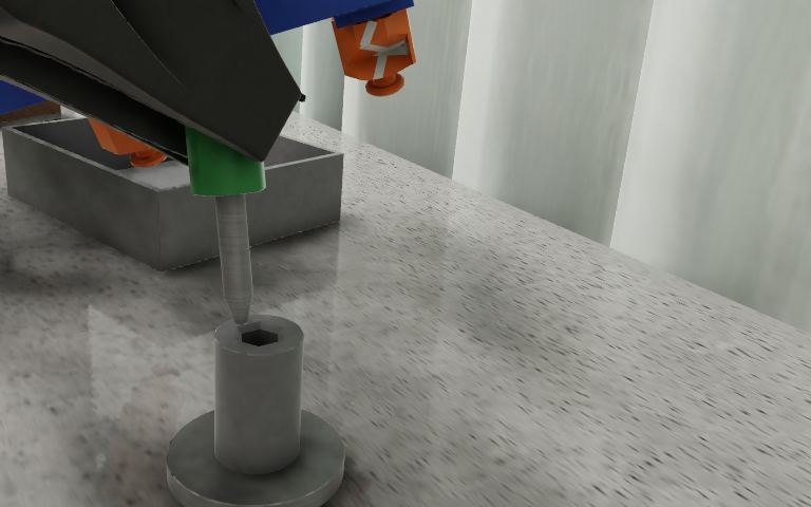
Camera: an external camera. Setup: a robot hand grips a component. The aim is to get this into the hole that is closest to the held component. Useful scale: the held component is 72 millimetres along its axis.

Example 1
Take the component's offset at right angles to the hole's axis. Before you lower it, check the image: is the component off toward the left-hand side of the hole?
Yes

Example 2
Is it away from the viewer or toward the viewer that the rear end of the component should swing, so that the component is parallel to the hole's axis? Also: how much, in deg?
12 degrees toward

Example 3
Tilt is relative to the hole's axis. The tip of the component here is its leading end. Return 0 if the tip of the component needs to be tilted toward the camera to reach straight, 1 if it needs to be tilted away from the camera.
1

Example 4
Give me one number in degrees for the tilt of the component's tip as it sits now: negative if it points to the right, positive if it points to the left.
-6°

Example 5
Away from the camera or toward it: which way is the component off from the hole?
toward
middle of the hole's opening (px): (259, 333)
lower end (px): (241, 323)
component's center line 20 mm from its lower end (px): (233, 241)
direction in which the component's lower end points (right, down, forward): [0.05, 0.98, 0.19]
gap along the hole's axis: 4 mm
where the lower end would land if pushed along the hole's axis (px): (241, 338)
